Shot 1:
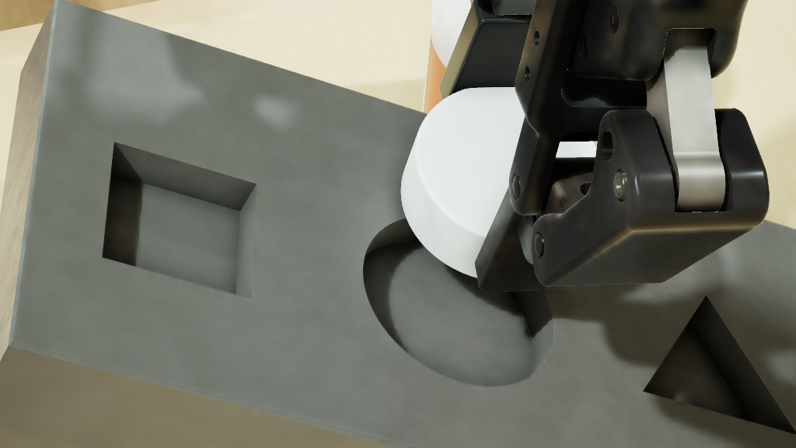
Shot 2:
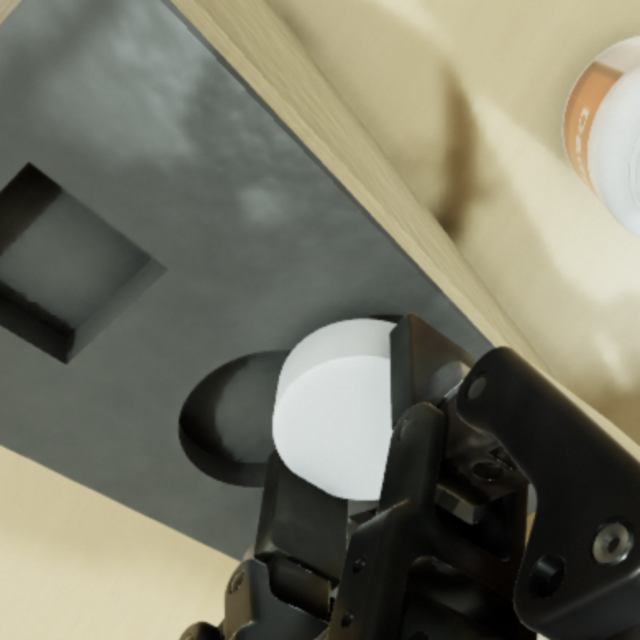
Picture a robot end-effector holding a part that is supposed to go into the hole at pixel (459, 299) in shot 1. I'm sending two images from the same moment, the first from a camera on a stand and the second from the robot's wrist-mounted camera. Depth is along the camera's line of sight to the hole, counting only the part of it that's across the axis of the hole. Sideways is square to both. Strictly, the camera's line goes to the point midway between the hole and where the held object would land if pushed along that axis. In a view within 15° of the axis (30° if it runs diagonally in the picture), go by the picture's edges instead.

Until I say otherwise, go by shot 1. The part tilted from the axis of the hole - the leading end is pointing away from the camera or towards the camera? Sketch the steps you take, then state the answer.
Leading end at (493, 201)
10 mm back along its center line: (503, 177)
If it were straight, that would be at (512, 174)
The difference has a component of 6.8 px towards the camera
At about 2.8 px/mm, that's 6.8 / 2.8 = 2.4 mm
Its back end leans asin(2.4 / 10) = 14° that way, so its leading end points away from the camera
=> away

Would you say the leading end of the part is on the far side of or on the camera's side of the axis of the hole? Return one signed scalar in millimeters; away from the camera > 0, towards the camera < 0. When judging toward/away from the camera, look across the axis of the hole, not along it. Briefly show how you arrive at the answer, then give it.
Shot 1: leading end at (493, 201), hole at (459, 299)
Shot 2: leading end at (365, 393), hole at (271, 423)
Let g be the gap along the axis, d the offset away from shot 1's camera, and s the offset to the right in shot 1
s ≈ -6.7 mm
In shot 1 it looks 23.1 mm out along the axis: 0.73 g + 0.68 d + 0.01 s = 23.1
In shot 2 it looks 24.8 mm across the axis (right is positive): 1.0 d + 0.1 s = 24.8
Solving: g = 8.0 mm, d = 25.5 mm
=> 25.5

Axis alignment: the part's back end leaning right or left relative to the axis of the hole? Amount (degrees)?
left, 8 degrees

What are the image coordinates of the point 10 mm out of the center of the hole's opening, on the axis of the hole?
(478, 272)

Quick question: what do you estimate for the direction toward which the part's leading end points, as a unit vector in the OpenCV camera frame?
[-0.19, 0.54, 0.82]

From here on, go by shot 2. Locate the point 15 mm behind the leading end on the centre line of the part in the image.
(364, 429)

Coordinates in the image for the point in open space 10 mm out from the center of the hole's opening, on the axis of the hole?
(277, 449)

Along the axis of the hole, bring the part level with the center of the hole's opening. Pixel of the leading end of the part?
(358, 375)

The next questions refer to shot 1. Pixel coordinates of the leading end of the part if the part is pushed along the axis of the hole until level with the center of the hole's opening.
(479, 221)
